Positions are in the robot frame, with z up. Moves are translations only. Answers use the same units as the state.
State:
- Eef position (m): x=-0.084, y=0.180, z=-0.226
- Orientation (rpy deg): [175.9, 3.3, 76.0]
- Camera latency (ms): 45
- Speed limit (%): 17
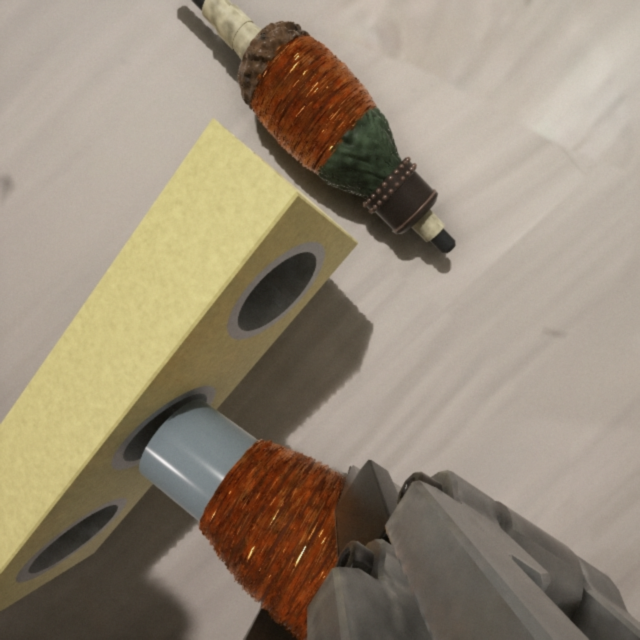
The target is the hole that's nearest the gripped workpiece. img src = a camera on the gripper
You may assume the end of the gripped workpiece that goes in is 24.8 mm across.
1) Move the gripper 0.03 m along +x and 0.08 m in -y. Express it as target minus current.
x=0.030, y=-0.080, z=0.000
